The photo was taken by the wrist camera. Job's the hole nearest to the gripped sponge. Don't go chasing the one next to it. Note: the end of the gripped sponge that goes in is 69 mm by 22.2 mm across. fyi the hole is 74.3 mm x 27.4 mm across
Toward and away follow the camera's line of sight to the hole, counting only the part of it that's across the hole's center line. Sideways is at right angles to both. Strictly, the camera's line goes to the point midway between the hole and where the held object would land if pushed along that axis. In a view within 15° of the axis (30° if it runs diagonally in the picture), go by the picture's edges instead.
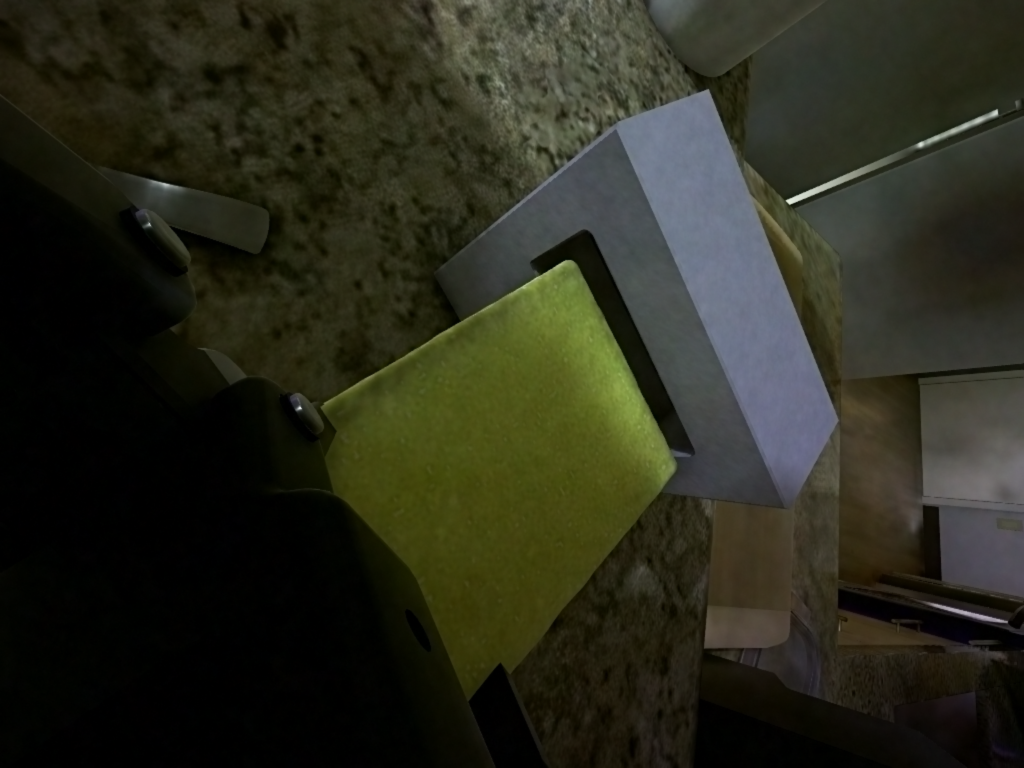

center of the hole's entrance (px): (611, 356)
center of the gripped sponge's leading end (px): (605, 371)
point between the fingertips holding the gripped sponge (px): (377, 556)
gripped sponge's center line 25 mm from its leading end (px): (551, 418)
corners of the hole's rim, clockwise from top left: (528, 261), (588, 226), (699, 457), (629, 454)
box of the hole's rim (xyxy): [528, 226, 699, 457]
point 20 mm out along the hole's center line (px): (571, 390)
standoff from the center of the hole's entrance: 5.7 mm
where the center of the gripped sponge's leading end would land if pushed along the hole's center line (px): (616, 362)

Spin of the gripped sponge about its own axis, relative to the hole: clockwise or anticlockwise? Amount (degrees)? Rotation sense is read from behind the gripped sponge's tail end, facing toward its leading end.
1° anticlockwise

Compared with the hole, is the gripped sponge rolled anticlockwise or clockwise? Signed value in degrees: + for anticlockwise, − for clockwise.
+1
